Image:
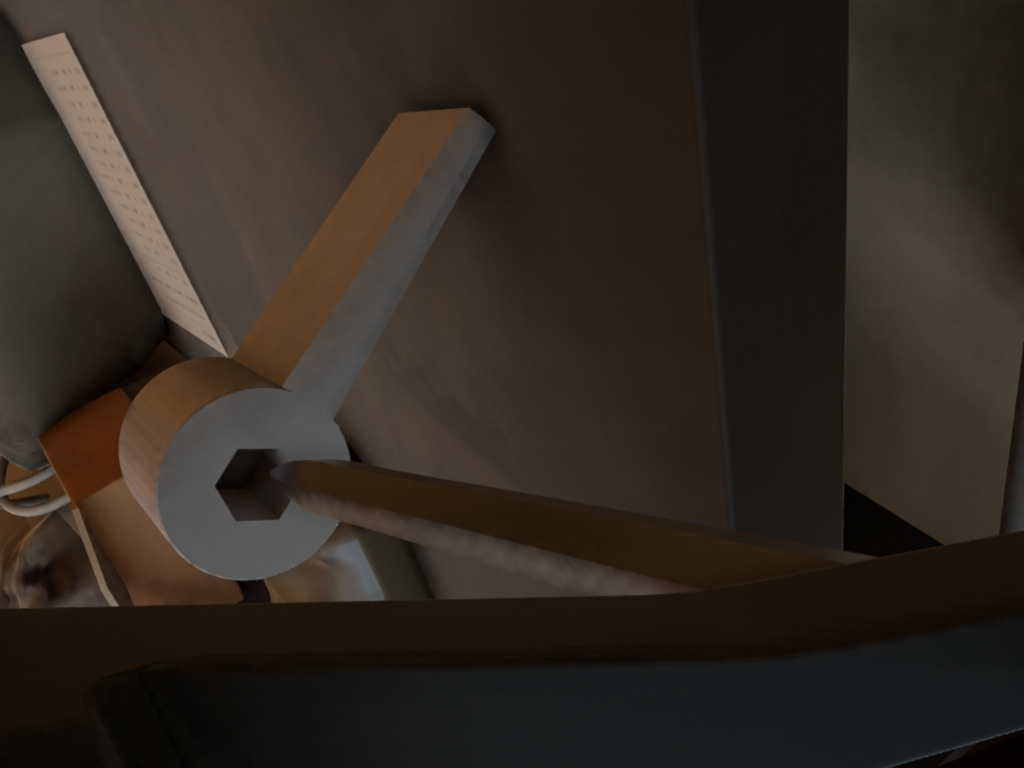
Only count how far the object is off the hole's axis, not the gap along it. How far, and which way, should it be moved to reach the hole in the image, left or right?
1.0 mm right

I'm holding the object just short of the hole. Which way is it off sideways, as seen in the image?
Left.

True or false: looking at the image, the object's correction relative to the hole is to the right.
True

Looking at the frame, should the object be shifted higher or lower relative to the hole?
Lower

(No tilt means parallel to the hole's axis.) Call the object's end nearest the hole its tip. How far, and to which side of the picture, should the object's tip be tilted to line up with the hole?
3° to the right

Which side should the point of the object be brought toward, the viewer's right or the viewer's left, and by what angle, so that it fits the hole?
The viewer's right, 3°

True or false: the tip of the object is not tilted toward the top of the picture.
True

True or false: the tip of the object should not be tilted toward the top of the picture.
False

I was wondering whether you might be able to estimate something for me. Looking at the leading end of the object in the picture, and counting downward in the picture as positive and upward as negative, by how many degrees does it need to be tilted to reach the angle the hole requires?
-9°
